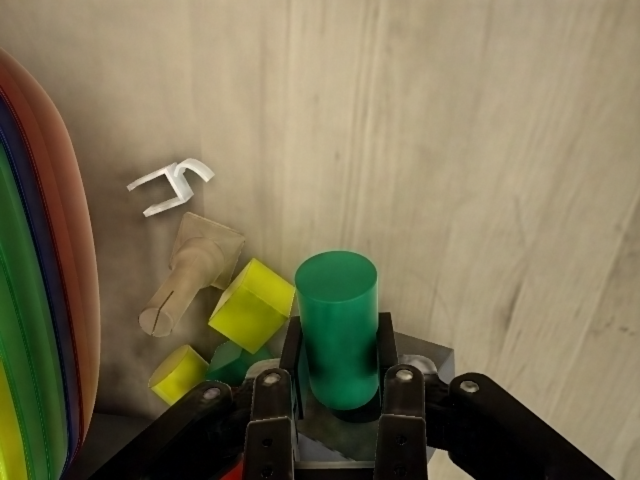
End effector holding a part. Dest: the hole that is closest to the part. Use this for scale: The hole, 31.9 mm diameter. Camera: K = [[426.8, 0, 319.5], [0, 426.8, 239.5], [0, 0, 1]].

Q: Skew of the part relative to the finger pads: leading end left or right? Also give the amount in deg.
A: 1° left

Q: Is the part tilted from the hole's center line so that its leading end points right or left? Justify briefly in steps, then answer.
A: Leading end at (344, 380)
50 mm back along its center line: (337, 293)
If it were straight, that would be at (328, 280)
The difference has a component of 7.0 px right
At about 2.62 px/mm, that's 7.0 / 2.62 = 2.7 mm
Its rear end leans asin(2.7 / 50) = 3° that way, so its leading end points left
Answer: left

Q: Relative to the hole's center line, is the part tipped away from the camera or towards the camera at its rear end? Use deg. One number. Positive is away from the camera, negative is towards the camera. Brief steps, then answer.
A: If it were straight, the part would be seen about 48° from end-on
It's seen about 38° from end-on
Its rear end leans 48 - 38 = 10° towards the camera, so its leading end points away from the camera
Answer: -10

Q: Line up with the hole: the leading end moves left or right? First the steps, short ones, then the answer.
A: Leading end at (344, 380), hole at (360, 393)
Gap along the axis ≈ 4.4 mm
Pushed straight in, it lands at (345, 388)
Its miss has a component of 14.0 px left
Scale that way ≈ 2.3 px/mm
Offset = 14.0 / 2.3 = 6.1 mm
Answer: right

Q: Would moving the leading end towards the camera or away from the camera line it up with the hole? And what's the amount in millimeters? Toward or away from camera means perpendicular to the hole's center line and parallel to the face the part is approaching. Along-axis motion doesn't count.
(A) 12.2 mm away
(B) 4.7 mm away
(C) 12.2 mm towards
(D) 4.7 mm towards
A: D

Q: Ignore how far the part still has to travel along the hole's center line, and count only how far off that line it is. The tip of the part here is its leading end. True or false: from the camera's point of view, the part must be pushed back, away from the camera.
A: False
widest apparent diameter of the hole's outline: 74 px
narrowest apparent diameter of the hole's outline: 54 px
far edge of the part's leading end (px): (341, 353)
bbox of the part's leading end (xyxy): [310, 353, 379, 410]
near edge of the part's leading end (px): (348, 410)
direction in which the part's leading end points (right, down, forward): [0.09, 0.83, 0.56]
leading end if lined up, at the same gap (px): (359, 385)
